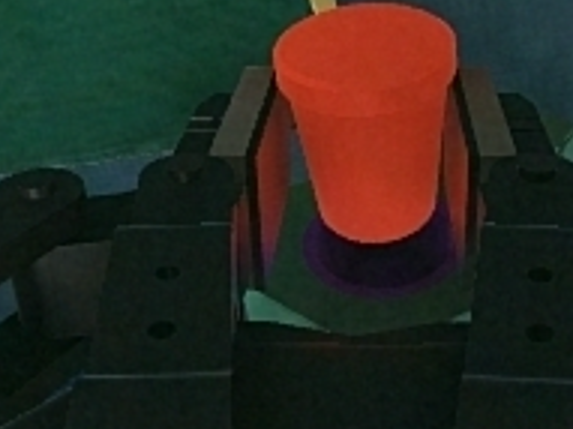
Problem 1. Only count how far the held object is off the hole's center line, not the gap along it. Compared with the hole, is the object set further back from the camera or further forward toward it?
Further forward
